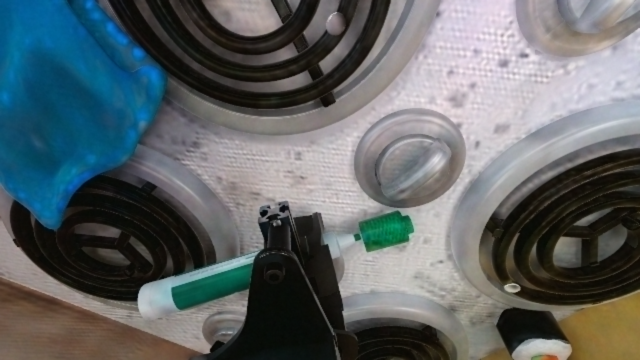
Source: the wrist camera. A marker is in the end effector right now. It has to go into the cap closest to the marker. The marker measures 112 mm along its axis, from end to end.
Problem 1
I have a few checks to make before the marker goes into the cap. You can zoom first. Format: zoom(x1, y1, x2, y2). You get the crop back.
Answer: zoom(290, 160, 390, 260)
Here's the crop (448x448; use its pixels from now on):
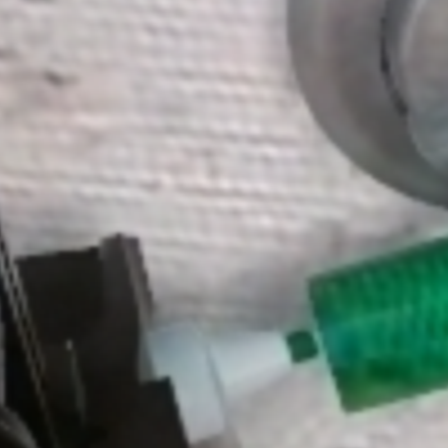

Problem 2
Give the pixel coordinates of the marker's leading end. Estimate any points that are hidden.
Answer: (314,342)

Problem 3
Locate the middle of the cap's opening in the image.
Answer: (323,345)

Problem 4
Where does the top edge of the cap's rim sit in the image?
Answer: (306,289)

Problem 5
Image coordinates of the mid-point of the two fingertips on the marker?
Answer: (50,383)

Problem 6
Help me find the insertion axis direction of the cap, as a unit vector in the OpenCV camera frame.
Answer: [0.95, -0.29, -0.09]

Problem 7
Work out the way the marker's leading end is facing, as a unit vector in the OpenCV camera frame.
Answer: [0.96, -0.27, 0.10]

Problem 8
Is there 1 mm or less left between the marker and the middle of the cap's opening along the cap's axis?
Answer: Yes

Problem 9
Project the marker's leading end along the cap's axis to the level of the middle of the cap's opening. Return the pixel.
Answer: (321,340)

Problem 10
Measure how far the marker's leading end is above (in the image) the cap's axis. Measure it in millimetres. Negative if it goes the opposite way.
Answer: +0.7

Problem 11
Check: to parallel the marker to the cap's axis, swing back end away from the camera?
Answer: Yes
